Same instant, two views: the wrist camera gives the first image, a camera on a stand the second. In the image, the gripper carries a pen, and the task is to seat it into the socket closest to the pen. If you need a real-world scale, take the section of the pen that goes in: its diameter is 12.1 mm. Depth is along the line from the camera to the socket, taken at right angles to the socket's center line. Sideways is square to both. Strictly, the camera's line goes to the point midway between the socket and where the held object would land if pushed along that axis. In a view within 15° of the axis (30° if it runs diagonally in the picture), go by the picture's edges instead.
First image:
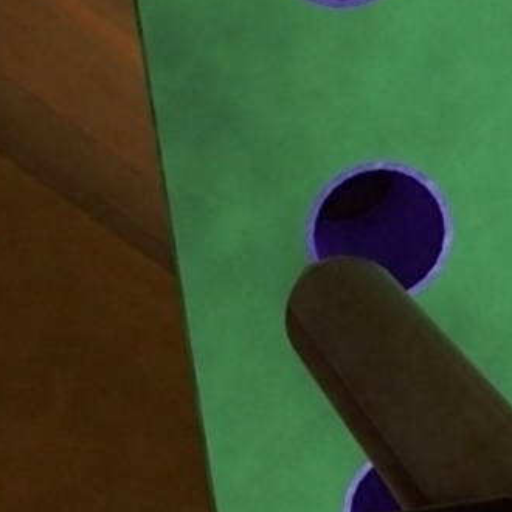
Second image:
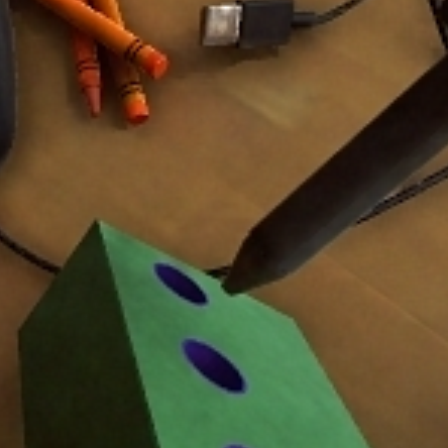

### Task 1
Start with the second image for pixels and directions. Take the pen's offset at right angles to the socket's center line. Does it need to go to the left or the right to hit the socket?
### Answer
right

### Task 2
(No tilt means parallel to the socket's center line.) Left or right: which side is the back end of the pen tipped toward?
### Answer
Right

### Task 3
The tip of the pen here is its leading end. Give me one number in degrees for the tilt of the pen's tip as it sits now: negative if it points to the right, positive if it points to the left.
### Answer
+8°
